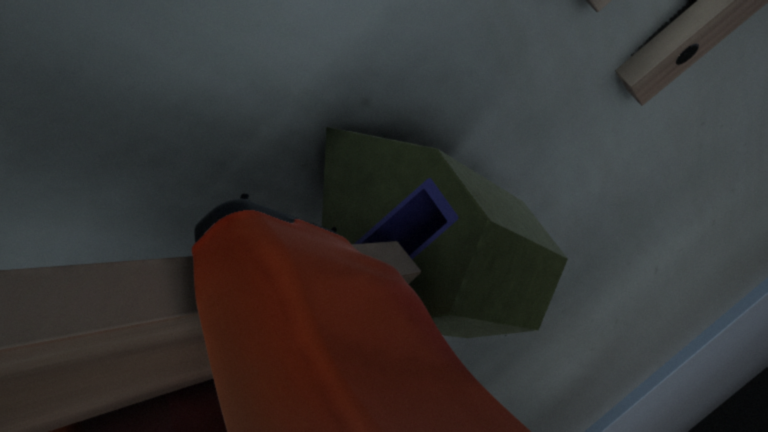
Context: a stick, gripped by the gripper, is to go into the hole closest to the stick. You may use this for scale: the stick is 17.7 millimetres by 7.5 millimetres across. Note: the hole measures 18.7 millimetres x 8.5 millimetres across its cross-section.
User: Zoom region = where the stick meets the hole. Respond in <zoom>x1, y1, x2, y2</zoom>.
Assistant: <zoom>280, 102, 610, 432</zoom>
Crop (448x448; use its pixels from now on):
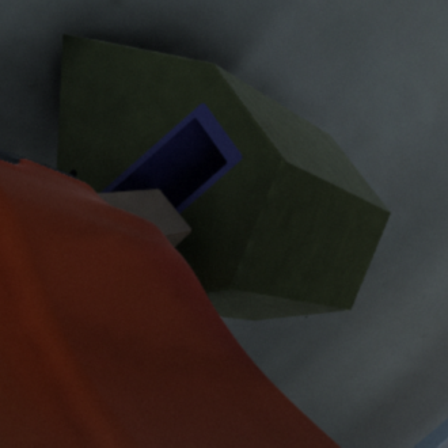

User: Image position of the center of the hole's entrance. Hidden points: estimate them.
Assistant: [161, 183]

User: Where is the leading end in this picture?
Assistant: [130, 251]

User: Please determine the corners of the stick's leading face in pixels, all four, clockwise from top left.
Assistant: [70, 271], [159, 187], [194, 230], [102, 314]

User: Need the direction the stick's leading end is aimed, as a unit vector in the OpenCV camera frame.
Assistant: [0.40, 0.00, 0.91]

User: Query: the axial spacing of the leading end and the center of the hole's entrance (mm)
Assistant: 4.0

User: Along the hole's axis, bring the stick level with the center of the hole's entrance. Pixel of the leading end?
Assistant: [145, 254]

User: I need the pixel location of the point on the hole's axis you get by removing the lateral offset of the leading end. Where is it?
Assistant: [147, 178]

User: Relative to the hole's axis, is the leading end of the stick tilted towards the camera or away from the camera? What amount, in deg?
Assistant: 8° away

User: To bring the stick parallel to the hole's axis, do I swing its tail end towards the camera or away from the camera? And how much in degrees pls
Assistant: 8° away

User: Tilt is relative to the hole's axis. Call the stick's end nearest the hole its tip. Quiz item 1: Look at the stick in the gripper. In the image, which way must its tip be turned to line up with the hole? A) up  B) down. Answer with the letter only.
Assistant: B

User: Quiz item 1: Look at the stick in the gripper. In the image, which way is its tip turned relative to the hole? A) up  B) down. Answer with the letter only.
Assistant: A

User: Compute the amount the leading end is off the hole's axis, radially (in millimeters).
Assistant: 10.1
